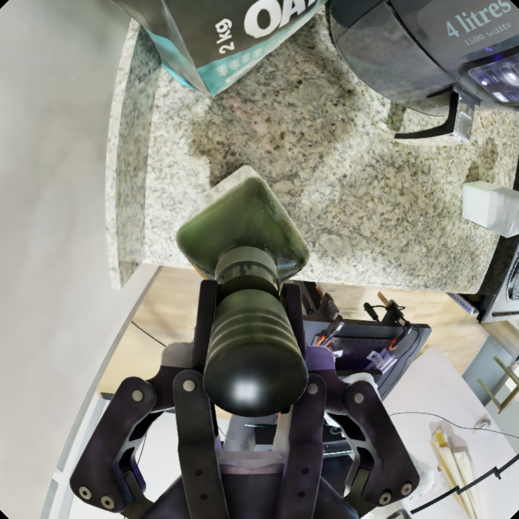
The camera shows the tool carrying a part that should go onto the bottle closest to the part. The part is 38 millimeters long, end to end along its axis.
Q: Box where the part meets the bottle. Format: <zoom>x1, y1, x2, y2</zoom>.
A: <zoom>120, 250, 310, 440</zoom>
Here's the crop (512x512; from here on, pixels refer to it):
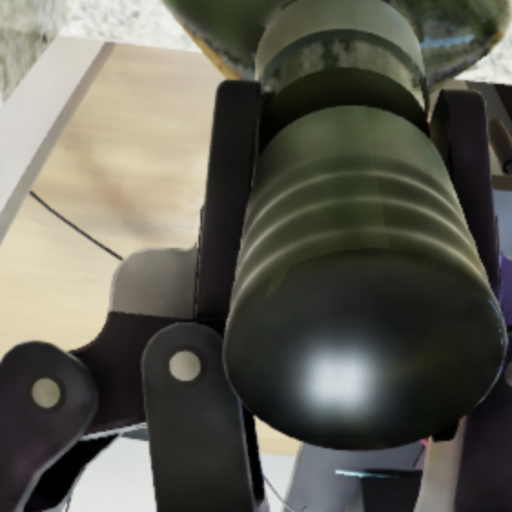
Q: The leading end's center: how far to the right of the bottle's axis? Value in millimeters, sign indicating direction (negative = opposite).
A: +0.4
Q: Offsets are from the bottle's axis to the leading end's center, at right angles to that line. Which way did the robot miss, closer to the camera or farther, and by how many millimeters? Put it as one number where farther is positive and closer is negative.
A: +5.9 mm
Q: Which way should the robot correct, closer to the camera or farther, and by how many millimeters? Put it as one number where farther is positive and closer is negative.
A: -5.9 mm
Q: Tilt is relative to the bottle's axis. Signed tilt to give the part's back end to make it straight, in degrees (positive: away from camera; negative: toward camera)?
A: +9°
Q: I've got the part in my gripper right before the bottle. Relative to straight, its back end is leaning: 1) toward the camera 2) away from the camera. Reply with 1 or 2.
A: 1
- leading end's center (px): (350, 197)
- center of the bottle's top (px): (344, 144)
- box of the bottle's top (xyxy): [256, 66, 430, 211]
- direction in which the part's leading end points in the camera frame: [-0.08, -0.26, 0.96]
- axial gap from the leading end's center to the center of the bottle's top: 6.0 mm
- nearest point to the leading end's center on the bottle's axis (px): (345, 166)
